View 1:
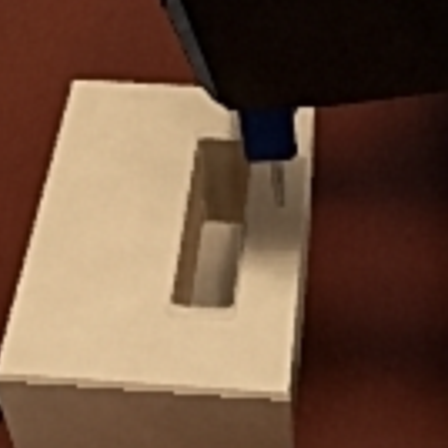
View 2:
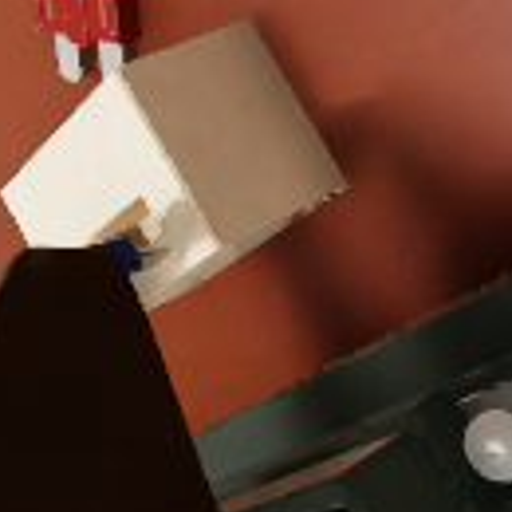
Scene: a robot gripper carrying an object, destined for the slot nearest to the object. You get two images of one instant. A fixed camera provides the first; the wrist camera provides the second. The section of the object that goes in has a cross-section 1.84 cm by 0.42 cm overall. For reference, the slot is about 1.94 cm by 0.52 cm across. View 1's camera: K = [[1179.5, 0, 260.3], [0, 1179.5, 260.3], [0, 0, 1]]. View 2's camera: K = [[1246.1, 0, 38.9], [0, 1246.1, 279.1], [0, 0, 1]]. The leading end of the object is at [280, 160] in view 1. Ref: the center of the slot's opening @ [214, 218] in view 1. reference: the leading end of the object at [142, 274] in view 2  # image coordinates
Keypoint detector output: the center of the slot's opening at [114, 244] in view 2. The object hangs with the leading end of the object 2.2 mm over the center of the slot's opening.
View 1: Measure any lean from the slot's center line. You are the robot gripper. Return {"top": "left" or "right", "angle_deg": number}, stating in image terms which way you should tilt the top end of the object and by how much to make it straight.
{"top": "right", "angle_deg": 6}
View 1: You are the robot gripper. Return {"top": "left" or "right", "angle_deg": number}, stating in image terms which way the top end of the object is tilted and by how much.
{"top": "left", "angle_deg": 6}
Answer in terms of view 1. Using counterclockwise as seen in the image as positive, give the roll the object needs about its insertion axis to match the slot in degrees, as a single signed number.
-5
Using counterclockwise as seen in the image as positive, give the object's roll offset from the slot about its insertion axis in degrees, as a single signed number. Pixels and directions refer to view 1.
5
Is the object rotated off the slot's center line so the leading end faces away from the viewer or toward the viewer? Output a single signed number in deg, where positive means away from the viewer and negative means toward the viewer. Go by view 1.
-7
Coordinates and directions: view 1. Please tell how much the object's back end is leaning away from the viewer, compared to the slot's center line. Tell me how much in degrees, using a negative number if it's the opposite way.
7
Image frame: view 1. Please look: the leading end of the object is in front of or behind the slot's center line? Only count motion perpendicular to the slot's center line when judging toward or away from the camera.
behind
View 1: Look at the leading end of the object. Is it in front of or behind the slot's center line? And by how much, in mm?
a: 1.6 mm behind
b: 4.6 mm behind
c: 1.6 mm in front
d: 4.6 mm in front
b
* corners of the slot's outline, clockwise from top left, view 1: [197, 137], [253, 140], [232, 309], [169, 305]
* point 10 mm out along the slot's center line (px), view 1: [209, 136]
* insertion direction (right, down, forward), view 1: [0.01, 0.63, 0.78]
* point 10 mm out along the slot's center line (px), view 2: [50, 273]
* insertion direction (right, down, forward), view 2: [0.78, -0.36, 0.51]
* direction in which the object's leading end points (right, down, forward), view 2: [0.78, -0.21, 0.59]
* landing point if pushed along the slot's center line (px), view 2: [156, 267]
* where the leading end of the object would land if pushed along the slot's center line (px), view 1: [280, 177]
